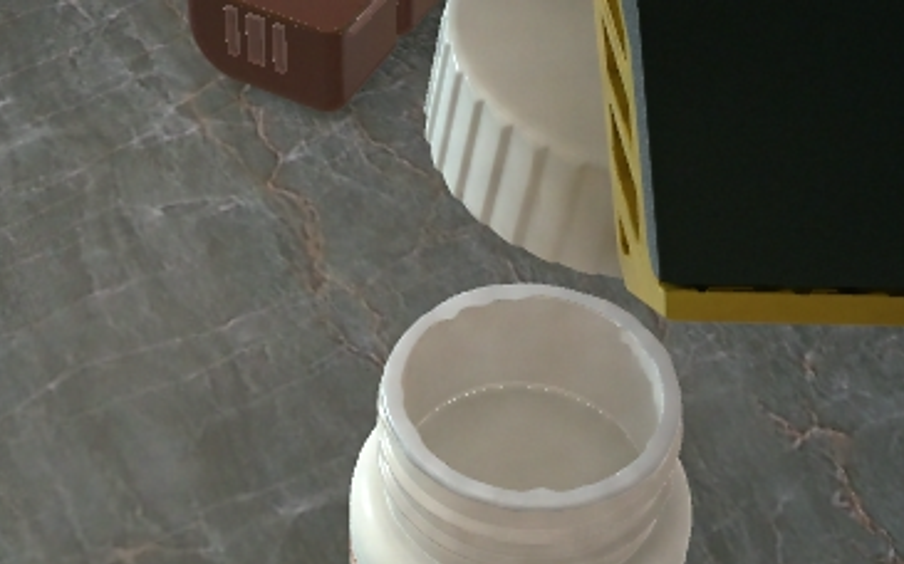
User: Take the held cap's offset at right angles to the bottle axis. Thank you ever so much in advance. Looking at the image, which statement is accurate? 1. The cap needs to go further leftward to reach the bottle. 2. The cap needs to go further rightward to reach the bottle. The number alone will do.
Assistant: 1
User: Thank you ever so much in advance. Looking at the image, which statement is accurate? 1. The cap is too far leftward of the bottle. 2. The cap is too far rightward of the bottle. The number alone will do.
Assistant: 2
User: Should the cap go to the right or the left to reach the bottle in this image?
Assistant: The left
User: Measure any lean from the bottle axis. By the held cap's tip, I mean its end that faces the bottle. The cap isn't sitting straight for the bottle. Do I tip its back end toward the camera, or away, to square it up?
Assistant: Away
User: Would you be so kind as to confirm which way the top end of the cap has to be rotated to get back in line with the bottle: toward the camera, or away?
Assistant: Away
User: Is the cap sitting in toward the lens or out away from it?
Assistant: out
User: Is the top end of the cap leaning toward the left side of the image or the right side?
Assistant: Right side
